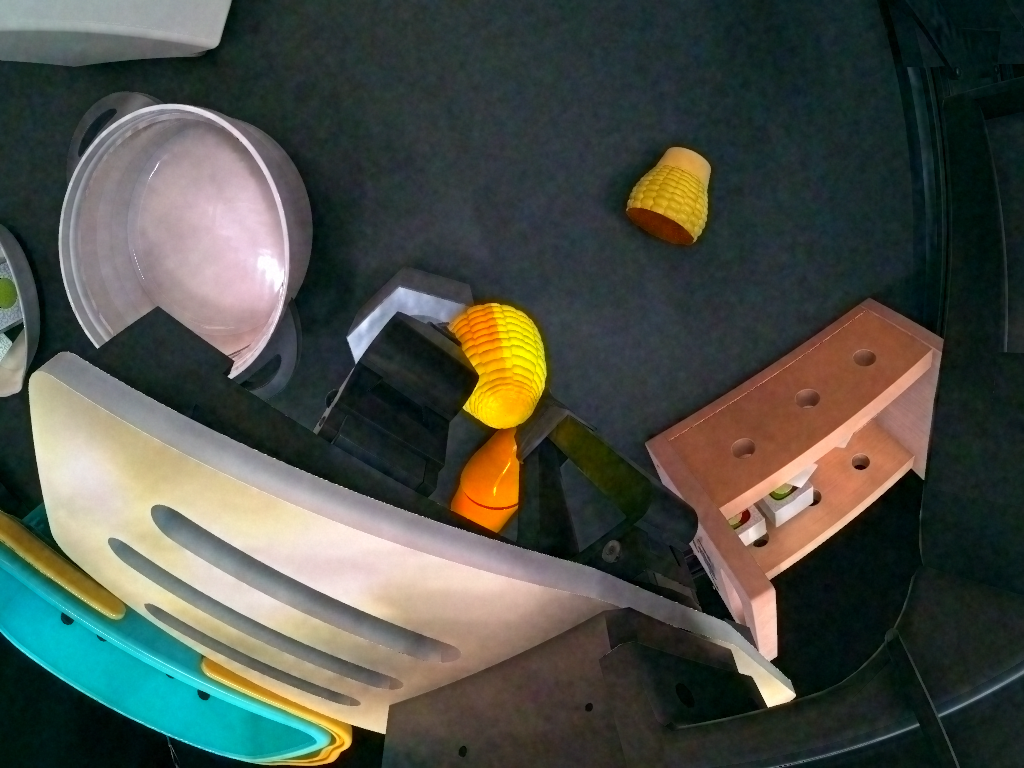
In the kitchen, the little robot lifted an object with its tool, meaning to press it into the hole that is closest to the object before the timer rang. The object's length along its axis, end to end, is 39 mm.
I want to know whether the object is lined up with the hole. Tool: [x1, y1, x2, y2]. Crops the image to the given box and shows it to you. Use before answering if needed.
[360, 150, 780, 570]
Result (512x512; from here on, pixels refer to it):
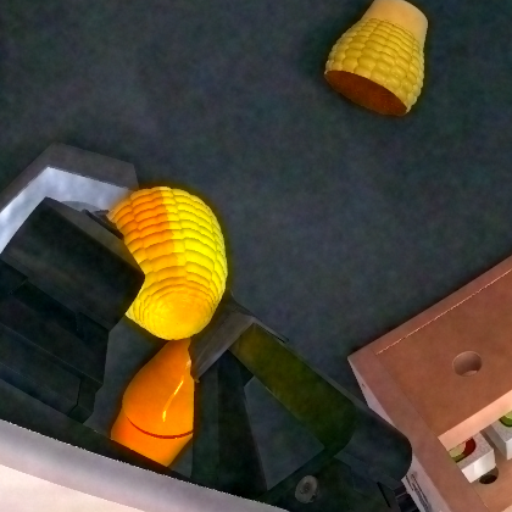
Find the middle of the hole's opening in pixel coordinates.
(71, 251)
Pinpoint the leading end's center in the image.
(158, 235)
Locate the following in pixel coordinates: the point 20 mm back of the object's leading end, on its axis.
(168, 275)
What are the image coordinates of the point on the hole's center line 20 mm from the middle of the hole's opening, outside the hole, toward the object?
(69, 278)
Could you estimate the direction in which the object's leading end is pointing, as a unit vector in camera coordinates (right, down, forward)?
[-0.18, -0.63, 0.75]
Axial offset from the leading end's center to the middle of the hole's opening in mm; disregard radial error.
21.4 mm
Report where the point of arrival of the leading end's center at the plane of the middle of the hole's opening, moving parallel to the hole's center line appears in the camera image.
(152, 210)
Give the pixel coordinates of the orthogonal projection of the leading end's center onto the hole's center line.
(69, 280)
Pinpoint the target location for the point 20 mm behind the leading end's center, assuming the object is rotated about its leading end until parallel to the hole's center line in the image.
(167, 264)
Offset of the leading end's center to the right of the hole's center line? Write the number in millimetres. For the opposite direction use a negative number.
29.2
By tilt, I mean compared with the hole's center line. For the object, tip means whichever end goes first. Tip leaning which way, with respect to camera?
Toward the camera.
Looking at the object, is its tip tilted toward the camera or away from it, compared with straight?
toward
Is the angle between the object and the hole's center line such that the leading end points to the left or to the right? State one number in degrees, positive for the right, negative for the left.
-1
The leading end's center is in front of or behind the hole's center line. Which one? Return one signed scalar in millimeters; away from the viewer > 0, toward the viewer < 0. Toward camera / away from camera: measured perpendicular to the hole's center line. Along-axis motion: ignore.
-12.7
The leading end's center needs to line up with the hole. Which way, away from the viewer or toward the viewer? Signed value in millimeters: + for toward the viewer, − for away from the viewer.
-12.7
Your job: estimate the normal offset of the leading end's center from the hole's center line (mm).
31.9
